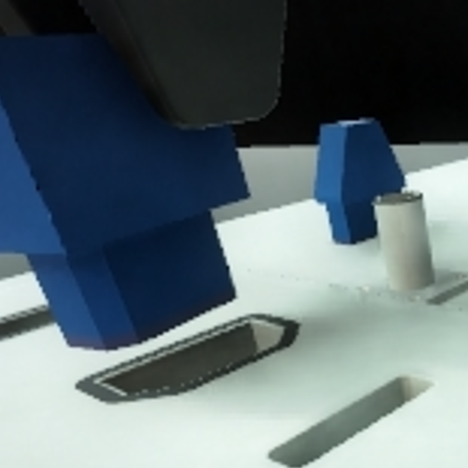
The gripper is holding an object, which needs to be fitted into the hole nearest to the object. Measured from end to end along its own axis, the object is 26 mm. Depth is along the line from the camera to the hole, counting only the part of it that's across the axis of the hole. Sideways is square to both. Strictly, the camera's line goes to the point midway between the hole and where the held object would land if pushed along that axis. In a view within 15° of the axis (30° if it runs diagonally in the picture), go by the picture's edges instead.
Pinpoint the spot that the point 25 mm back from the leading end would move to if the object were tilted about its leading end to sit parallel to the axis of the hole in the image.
(72, 55)
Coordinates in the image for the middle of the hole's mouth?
(204, 354)
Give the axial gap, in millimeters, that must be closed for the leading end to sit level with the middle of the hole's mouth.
5.5 mm
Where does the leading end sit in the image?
(165, 317)
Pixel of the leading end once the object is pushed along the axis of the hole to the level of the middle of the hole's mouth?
(182, 363)
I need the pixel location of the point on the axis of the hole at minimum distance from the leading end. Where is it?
(189, 309)
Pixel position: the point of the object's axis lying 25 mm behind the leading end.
(66, 56)
